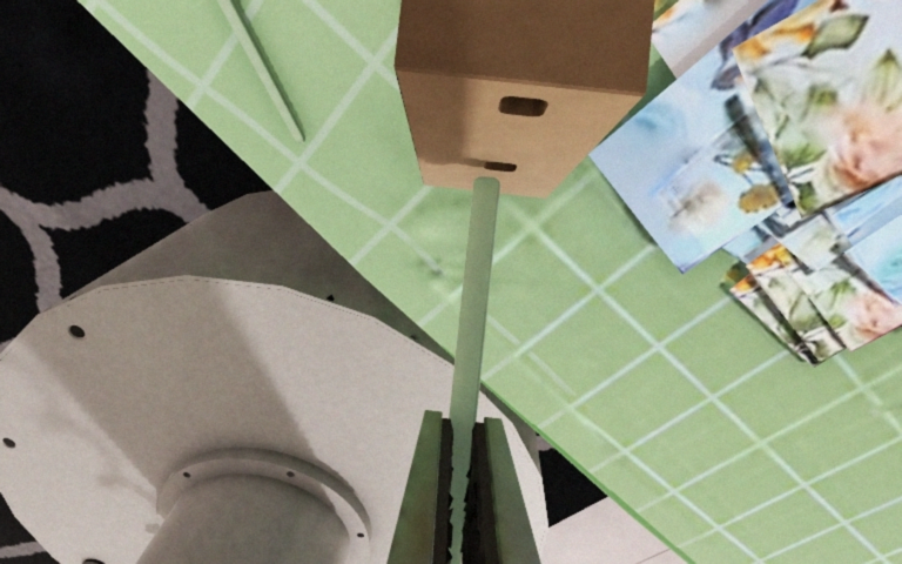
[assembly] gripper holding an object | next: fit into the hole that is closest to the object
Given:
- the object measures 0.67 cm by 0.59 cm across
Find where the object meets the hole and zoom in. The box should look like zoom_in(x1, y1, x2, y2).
zoom_in(390, 110, 590, 310)
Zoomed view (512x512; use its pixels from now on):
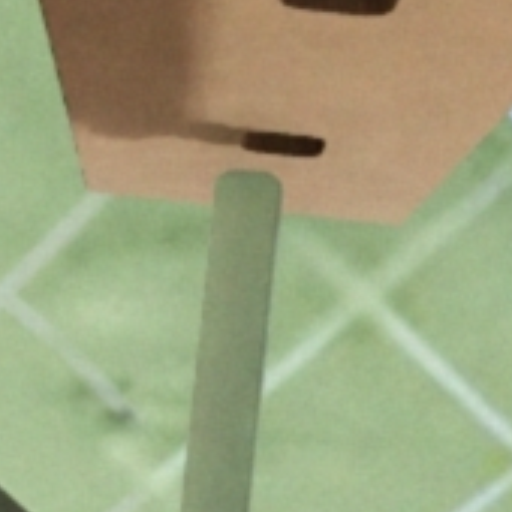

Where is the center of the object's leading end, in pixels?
(250, 180)

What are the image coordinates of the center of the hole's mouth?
(282, 144)

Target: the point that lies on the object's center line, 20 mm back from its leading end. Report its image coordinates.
(230, 369)

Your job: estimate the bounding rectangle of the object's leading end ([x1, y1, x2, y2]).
[214, 165, 284, 194]

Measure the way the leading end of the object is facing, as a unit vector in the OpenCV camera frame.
[0.11, -0.97, 0.22]

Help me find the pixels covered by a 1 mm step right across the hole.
9.8

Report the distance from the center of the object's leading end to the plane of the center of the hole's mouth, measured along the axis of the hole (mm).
4.4

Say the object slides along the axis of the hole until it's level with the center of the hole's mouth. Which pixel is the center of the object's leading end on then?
(255, 137)

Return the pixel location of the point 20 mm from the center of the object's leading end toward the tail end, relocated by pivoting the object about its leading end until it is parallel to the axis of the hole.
(229, 376)

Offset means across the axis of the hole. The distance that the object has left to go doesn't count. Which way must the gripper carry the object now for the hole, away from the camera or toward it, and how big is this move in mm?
Away from the camera, 1.7 mm.

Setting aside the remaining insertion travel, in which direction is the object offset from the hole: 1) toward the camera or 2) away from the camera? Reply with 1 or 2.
1

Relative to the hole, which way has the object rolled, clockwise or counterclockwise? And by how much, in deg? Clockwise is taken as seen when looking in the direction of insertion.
9° counterclockwise

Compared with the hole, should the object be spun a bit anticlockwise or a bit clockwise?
clockwise

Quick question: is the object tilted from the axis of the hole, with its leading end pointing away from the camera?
Yes

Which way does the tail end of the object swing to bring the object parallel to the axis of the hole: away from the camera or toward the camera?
Away
